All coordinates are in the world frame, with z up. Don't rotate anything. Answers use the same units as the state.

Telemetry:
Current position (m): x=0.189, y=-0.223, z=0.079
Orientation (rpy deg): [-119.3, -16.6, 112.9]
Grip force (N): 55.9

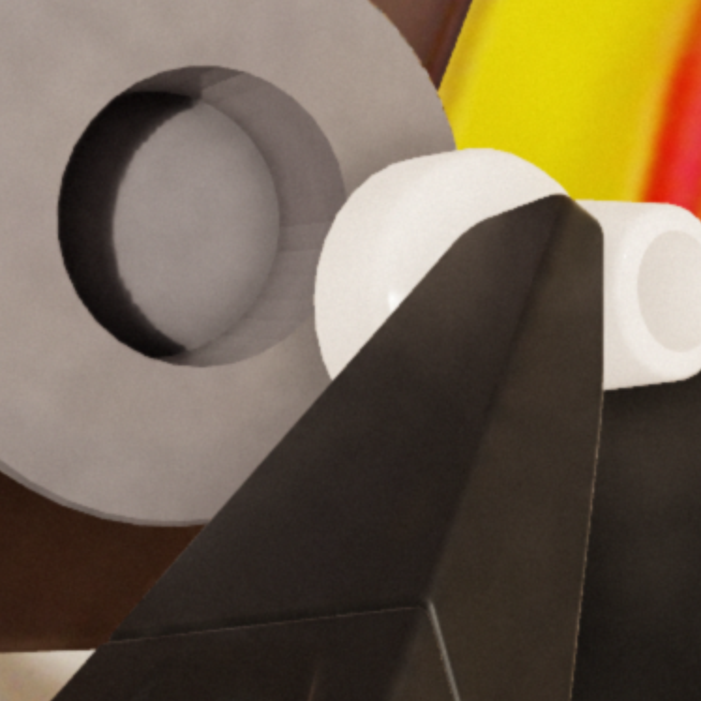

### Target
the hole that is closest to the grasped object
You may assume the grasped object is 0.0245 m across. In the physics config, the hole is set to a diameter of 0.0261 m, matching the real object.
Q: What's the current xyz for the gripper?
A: x=0.189, y=-0.223, z=0.079
